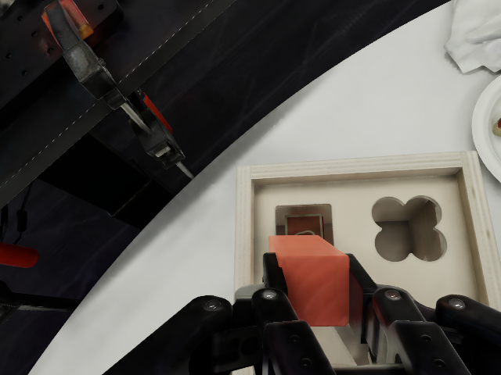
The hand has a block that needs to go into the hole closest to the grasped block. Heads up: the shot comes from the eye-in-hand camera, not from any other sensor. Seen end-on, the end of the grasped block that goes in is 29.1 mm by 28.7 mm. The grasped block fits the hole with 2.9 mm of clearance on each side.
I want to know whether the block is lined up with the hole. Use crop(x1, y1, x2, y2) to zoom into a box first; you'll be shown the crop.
crop(190, 130, 410, 350)
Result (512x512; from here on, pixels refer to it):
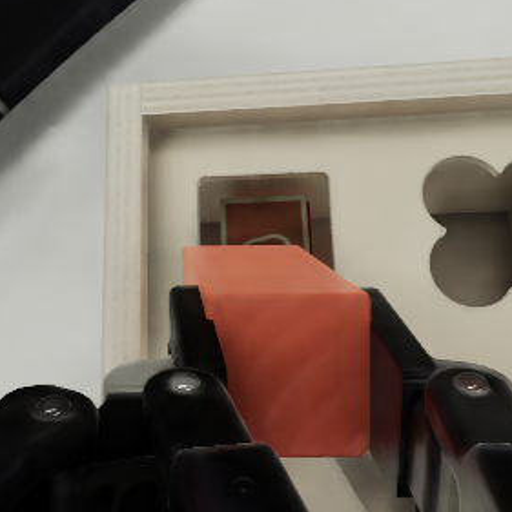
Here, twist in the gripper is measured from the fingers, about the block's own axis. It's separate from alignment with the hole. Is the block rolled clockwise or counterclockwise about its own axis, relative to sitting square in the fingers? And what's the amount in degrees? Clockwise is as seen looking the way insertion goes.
1° counterclockwise
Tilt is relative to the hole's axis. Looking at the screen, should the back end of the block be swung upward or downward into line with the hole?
upward
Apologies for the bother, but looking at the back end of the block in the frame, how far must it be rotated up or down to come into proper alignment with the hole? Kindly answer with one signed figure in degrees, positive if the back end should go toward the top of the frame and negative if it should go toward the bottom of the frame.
+19°
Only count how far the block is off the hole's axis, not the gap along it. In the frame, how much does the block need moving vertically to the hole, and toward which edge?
17.8 mm, toward the top edge
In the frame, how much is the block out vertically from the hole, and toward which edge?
17.8 mm, toward the bottom edge
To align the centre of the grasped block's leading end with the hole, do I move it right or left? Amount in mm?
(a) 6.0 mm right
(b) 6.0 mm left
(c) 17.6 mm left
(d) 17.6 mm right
a
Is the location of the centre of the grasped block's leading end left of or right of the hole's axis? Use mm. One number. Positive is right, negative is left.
-6.0
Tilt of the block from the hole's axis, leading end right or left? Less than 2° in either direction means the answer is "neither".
left
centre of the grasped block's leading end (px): [241, 303]
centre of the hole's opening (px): [264, 238]
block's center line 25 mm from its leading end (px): [257, 327]
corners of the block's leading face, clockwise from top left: [181, 245], [299, 243], [301, 361], [184, 363]
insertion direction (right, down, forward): [0.17, 0.32, 0.93]
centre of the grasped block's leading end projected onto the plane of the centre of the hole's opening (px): [243, 308]
